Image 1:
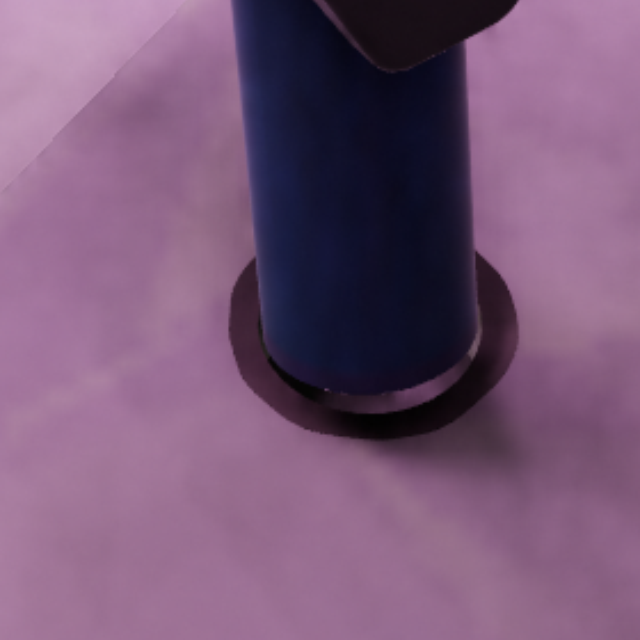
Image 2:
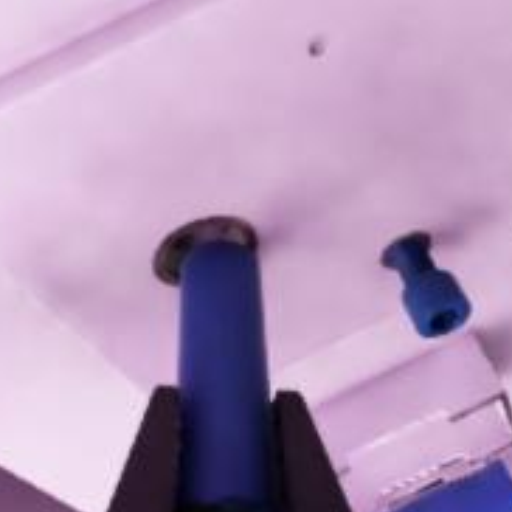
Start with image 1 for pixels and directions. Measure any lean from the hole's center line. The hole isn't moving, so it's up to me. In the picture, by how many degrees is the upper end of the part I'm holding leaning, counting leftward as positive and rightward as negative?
3°
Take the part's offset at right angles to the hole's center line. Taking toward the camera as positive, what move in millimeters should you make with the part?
-2.9 mm
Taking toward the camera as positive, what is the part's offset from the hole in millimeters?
2.9 mm
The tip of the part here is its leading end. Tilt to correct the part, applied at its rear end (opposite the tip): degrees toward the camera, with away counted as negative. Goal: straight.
14°
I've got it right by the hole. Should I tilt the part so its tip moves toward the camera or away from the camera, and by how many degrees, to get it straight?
Tip away from the camera, 14°
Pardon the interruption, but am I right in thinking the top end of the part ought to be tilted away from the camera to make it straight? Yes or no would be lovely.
No
